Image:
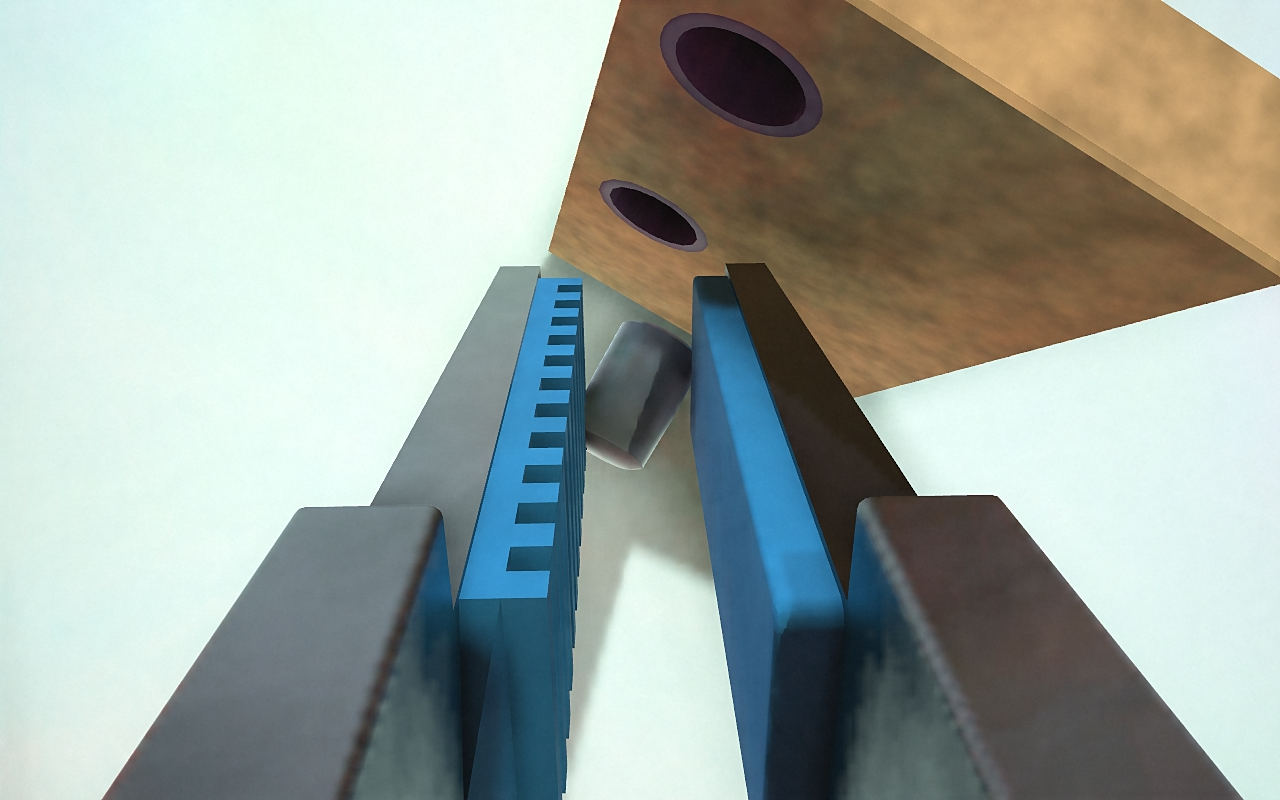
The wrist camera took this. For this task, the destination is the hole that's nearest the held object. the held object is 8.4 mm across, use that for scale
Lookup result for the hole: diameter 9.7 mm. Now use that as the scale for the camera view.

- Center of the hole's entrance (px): (653, 217)
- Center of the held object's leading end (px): (663, 340)
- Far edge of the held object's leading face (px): (655, 351)
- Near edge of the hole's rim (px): (660, 200)
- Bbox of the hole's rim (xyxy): [610, 187, 696, 245]
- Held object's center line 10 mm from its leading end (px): (614, 431)
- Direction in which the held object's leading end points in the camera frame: [0.46, -0.85, 0.24]
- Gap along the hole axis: 11.2 mm
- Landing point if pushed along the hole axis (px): (717, 242)
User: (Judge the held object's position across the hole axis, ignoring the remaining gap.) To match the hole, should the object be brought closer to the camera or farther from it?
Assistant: Farther
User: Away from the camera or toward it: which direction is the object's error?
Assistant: Toward the camera.
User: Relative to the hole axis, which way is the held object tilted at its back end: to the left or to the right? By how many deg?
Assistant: 0 degrees
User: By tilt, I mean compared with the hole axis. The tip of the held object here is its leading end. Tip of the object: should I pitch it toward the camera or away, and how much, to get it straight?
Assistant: Toward, 4°
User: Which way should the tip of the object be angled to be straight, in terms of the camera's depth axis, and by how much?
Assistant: Toward the camera, 4°
